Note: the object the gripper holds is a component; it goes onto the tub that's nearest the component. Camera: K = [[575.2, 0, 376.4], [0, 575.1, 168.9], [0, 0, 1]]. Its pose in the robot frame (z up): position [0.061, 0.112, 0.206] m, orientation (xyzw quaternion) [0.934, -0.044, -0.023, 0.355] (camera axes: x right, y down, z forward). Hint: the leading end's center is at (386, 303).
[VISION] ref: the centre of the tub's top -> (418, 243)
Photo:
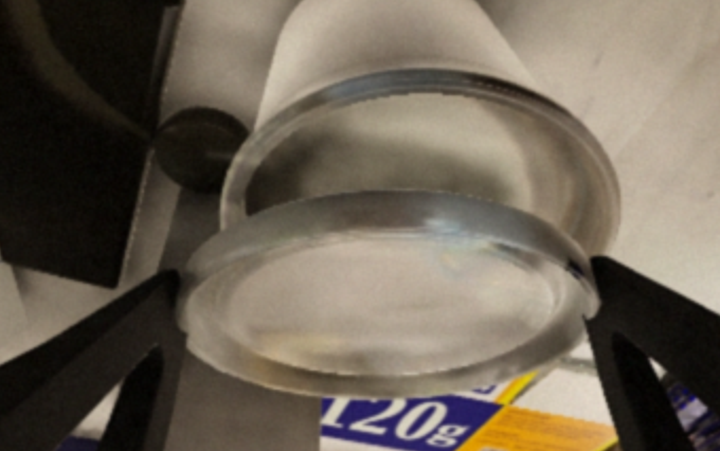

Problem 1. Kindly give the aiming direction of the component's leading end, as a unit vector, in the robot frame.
[-0.01, 0.18, -0.98]
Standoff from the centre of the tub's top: 16 mm
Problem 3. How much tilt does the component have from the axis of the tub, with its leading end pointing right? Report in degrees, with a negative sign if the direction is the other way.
-1
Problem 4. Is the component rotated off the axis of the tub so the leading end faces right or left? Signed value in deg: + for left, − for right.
1
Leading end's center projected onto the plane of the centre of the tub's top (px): (386, 247)
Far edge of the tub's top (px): (417, 350)
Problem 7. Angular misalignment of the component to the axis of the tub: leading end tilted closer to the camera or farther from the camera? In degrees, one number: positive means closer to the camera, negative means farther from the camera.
10
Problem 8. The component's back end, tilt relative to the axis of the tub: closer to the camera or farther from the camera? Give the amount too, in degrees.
10° farther
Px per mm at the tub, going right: 4.3
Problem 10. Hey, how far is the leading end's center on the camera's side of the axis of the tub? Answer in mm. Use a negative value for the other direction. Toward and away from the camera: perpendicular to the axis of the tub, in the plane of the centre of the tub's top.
-1
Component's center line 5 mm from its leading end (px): (386, 325)
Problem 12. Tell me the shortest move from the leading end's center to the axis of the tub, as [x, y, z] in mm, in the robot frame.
[7.5, 0.6, 0.0]
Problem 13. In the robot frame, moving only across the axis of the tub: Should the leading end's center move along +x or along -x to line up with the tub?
+x
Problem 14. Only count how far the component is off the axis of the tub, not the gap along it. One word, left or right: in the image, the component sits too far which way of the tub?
left
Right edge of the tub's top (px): (618, 239)
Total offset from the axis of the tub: 8 mm
